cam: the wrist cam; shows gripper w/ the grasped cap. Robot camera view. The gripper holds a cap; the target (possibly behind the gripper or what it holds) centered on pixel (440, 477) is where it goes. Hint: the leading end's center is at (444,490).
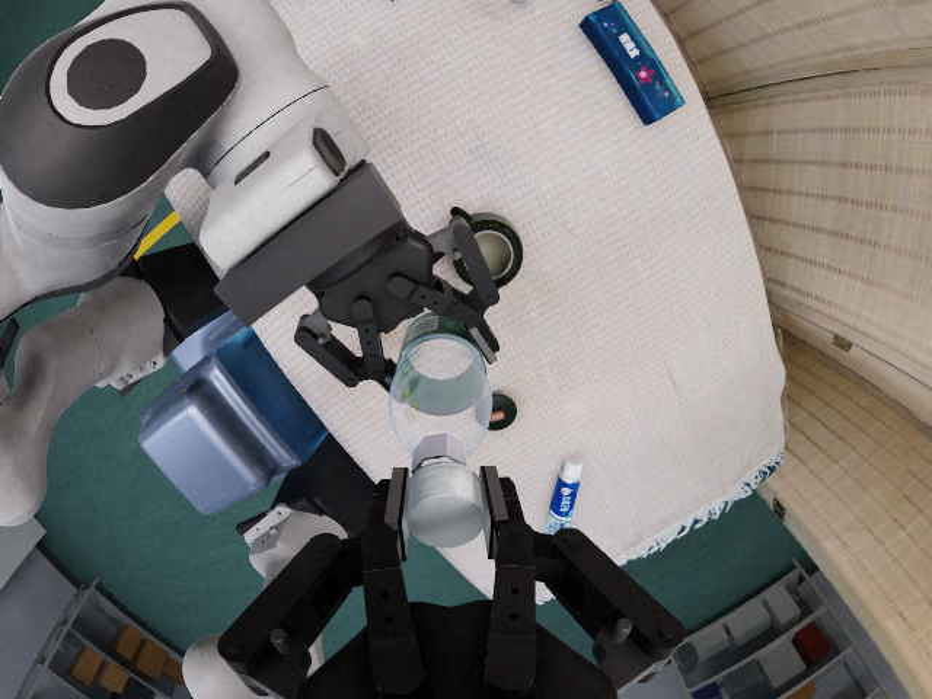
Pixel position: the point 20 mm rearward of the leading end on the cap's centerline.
(445,521)
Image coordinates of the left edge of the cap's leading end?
(406,490)
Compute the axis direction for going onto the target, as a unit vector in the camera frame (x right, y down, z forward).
[-0.06, -0.36, 0.93]
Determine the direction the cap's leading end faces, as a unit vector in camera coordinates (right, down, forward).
[-0.06, -0.37, 0.93]
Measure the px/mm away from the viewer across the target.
1.7
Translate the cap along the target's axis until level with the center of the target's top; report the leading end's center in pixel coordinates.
(444,481)
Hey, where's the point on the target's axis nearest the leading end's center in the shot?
(440,486)
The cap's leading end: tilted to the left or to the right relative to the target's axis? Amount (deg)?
0 degrees
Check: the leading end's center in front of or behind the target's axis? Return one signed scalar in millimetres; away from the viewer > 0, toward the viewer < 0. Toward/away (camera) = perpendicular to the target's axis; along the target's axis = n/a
2
